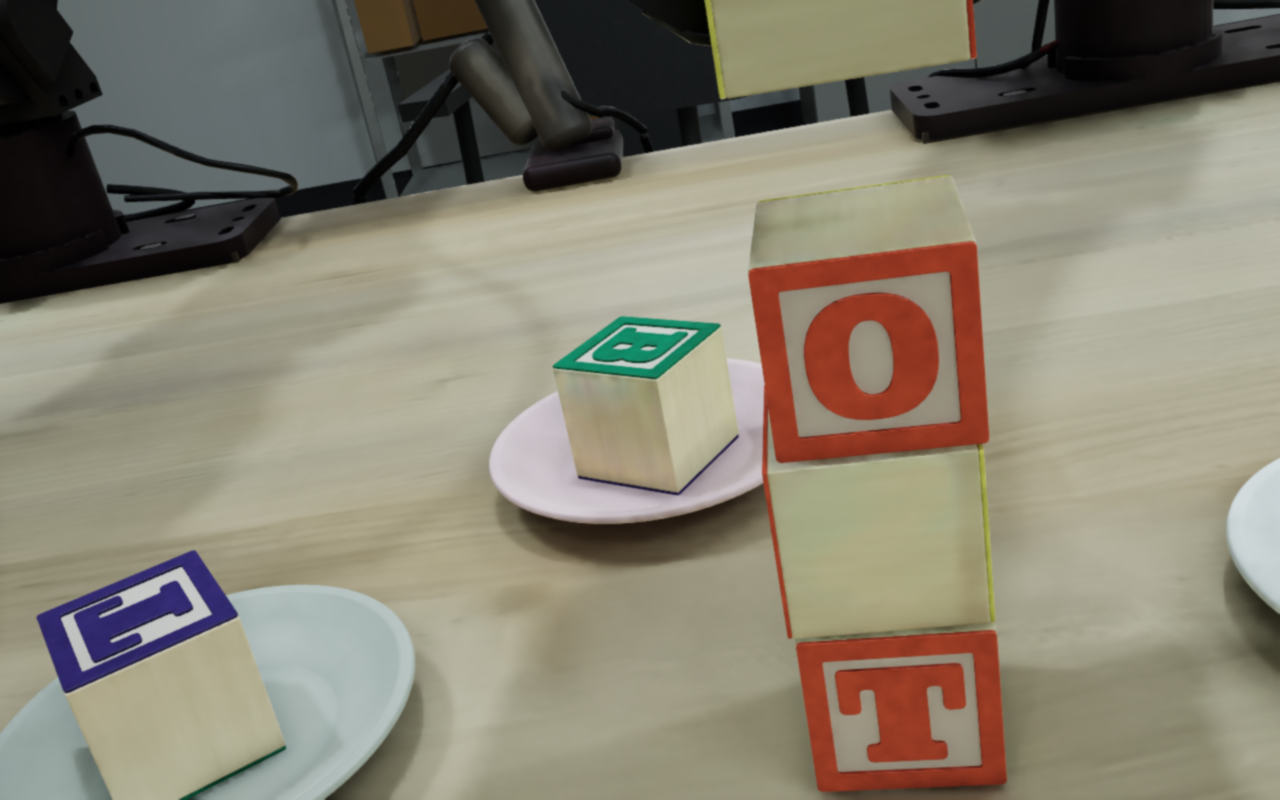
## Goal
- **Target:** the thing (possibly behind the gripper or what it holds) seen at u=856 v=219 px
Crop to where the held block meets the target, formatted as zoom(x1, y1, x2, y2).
zoom(560, 0, 1070, 510)
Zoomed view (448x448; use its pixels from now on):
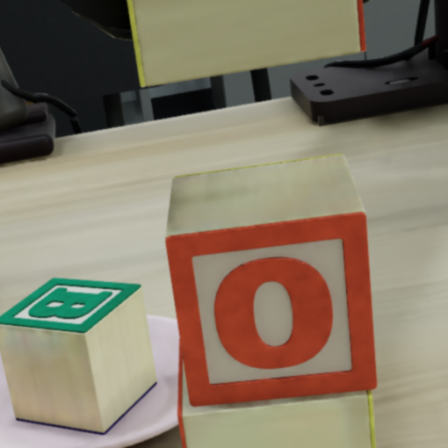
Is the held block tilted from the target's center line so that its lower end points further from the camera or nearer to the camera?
Nearer
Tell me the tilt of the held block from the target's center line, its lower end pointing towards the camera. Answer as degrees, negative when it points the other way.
3
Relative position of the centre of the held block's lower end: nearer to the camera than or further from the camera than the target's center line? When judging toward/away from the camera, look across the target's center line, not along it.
Nearer
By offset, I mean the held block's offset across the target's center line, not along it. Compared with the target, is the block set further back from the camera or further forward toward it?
Further forward
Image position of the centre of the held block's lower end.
(249, 53)
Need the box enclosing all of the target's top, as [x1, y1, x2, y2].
[163, 152, 367, 238]
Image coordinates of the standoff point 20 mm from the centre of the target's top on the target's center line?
(246, 65)
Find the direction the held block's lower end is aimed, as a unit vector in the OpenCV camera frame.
[0.18, 0.91, 0.38]
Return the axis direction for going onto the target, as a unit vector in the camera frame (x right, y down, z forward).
[0.18, 0.89, 0.42]
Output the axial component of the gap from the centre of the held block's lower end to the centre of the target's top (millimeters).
22.2 mm
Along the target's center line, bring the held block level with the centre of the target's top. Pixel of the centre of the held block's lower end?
(264, 198)
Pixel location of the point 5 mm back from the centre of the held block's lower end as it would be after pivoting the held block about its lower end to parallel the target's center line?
(245, 18)
